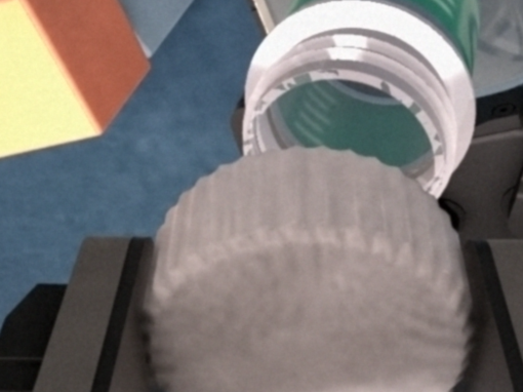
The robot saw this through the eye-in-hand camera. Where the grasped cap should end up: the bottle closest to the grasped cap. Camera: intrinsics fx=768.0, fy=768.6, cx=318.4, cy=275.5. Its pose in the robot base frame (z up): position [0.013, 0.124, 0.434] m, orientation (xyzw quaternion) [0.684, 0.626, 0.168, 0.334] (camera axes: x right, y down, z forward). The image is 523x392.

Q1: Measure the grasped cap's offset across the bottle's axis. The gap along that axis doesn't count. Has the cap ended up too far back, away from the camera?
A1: No

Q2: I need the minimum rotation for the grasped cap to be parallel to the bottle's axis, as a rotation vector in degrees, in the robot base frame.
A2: [11, -2, 0]

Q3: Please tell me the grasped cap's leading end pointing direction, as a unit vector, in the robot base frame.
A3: [-0.04, -0.20, -0.98]

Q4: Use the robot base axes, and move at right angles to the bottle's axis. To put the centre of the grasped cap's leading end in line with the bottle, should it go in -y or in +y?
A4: -y

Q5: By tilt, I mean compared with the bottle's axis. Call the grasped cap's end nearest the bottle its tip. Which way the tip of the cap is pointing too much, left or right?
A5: It points too much to the left.

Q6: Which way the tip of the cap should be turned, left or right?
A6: It should be turned to the right.

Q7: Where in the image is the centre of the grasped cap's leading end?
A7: [307, 272]

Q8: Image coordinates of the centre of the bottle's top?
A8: [341, 163]

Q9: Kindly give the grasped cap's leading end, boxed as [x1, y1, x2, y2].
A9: [153, 142, 461, 371]

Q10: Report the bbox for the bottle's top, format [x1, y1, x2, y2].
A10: [243, 69, 444, 241]

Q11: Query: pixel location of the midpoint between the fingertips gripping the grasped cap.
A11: [309, 329]

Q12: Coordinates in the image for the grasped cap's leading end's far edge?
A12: [279, 369]

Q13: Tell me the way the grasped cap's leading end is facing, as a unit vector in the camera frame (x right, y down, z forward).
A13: [-0.01, -0.68, 0.73]

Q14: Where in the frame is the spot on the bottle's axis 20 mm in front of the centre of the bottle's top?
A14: [316, 250]

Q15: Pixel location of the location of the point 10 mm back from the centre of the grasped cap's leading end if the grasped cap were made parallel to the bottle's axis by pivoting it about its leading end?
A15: [289, 332]

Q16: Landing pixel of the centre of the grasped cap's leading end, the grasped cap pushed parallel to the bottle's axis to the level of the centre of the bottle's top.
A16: [344, 149]

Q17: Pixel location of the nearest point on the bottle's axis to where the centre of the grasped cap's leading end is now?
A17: [305, 287]
